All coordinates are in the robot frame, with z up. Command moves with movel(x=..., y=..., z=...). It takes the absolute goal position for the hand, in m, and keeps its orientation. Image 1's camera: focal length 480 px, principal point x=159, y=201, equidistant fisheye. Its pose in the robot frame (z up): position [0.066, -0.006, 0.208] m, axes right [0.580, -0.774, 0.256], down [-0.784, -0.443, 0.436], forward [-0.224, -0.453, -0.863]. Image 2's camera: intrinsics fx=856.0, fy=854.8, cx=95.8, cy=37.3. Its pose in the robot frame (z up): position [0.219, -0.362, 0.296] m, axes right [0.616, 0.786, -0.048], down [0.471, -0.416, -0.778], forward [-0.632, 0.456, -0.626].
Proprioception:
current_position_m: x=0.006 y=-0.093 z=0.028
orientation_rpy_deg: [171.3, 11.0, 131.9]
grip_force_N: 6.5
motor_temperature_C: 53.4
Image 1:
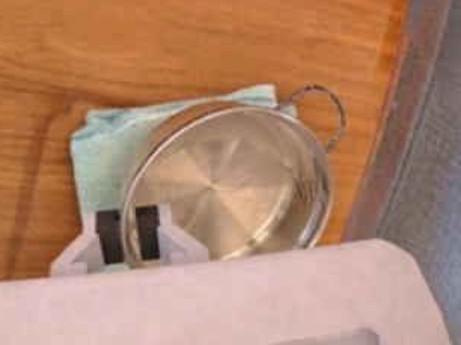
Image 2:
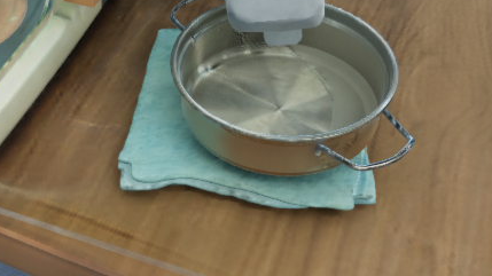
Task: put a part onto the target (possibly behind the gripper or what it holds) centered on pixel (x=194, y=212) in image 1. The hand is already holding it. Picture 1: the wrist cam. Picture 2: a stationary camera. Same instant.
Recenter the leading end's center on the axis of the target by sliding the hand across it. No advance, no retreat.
movel(x=-0.010, y=-0.097, z=0.028)

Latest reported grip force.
6.5 N
